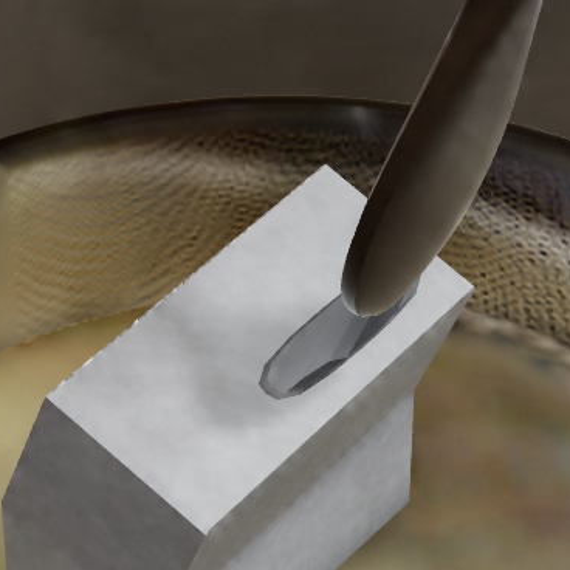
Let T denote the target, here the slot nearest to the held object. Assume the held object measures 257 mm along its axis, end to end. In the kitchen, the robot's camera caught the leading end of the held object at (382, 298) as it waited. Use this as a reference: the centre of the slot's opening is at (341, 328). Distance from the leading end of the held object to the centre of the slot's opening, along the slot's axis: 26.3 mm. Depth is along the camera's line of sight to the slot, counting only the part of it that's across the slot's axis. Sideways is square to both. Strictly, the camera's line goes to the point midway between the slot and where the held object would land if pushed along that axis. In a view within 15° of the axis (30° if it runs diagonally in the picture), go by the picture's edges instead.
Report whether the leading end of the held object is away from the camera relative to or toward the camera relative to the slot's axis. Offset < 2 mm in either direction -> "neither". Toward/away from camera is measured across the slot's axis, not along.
Toward
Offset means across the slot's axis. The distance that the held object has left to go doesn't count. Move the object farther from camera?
Yes
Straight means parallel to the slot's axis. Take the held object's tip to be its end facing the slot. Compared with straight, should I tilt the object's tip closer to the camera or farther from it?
Farther from the camera.
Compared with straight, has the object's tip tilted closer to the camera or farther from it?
Closer to the camera.
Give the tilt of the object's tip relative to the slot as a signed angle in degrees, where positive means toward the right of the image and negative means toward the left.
+4°
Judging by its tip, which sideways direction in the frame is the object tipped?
Right
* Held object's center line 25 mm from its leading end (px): (425, 197)
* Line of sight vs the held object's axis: 45°
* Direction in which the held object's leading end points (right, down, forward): [-0.22, 0.60, 0.77]
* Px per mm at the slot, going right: 5.7
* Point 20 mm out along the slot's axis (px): (378, 260)
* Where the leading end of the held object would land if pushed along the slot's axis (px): (333, 387)
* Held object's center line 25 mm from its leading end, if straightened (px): (434, 206)
